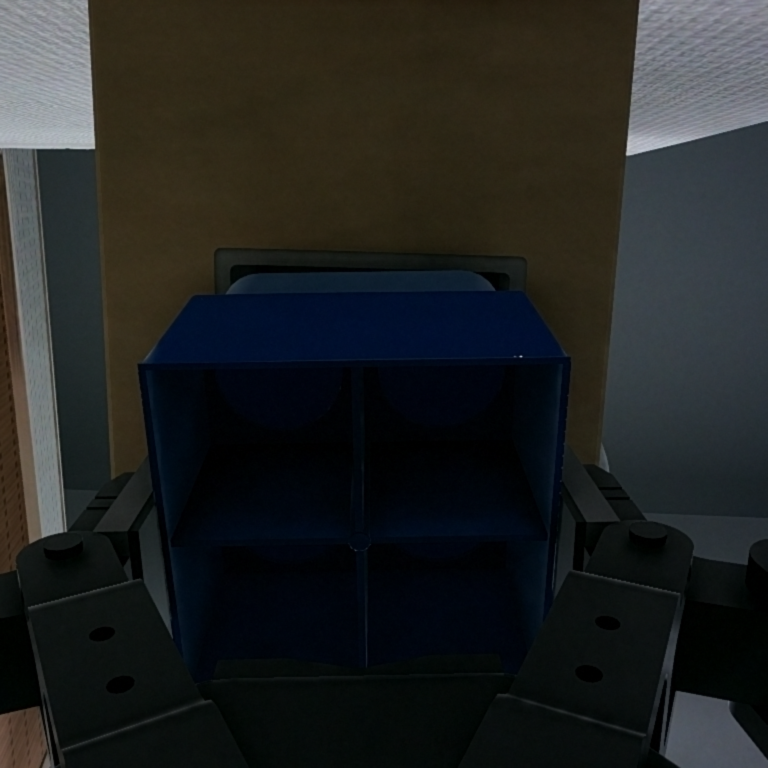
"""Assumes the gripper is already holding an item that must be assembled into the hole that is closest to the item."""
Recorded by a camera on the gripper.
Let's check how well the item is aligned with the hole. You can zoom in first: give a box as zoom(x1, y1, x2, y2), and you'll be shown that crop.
zoom(160, 110, 630, 580)
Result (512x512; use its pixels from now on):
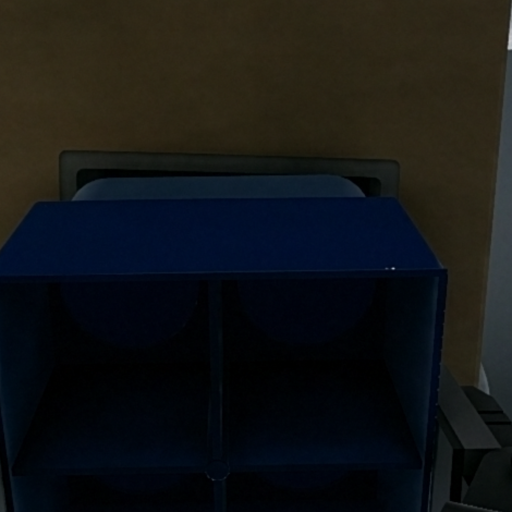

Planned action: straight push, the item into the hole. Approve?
Not yet. Tilt the item's rear end 4° left and 10° up in the image, pivoting on its leading end. Move the item 2.7 mm down in the image. Then slide it straight in.
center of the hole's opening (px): (224, 321)
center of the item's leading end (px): (221, 316)
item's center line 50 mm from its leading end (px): (219, 444)
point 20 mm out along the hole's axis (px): (215, 346)
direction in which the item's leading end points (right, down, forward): [-0.02, -0.37, 0.93]
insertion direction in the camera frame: [0.06, -0.21, 0.98]
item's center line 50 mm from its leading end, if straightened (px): (193, 393)
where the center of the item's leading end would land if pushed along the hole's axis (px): (224, 309)
